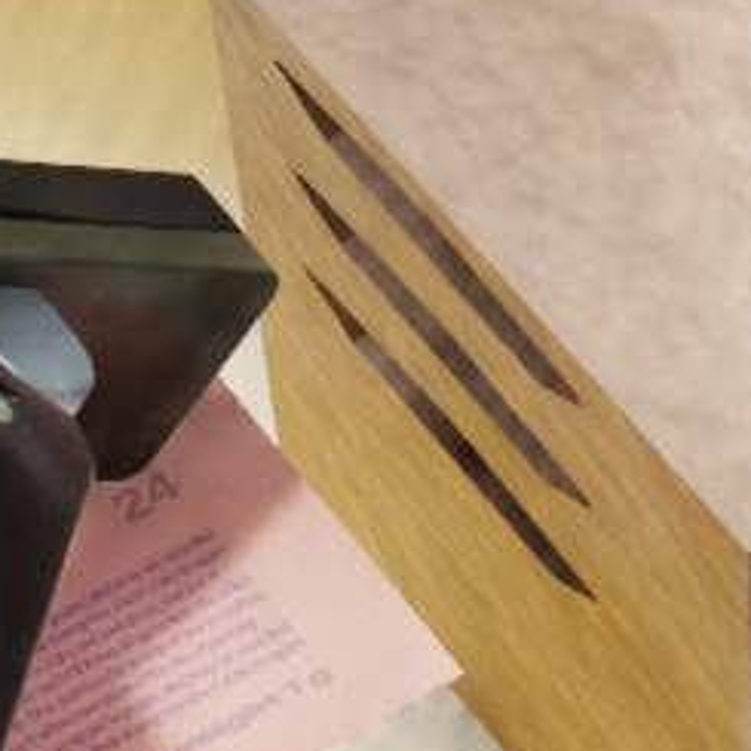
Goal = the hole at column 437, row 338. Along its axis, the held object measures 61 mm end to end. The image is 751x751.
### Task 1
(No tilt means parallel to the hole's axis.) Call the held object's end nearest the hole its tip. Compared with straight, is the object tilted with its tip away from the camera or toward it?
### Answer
It's tilted with its tip away from the camera.

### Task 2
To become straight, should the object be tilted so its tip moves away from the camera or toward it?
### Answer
It should be tilted so its tip moves toward the camera.

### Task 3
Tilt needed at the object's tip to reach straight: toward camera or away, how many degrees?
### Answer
Toward, 4.6°

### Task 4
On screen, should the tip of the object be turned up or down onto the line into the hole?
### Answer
up

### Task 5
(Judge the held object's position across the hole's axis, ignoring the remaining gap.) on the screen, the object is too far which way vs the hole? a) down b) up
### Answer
a

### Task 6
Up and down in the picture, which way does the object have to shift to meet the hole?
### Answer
Up

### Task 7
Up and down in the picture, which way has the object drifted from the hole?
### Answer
Down
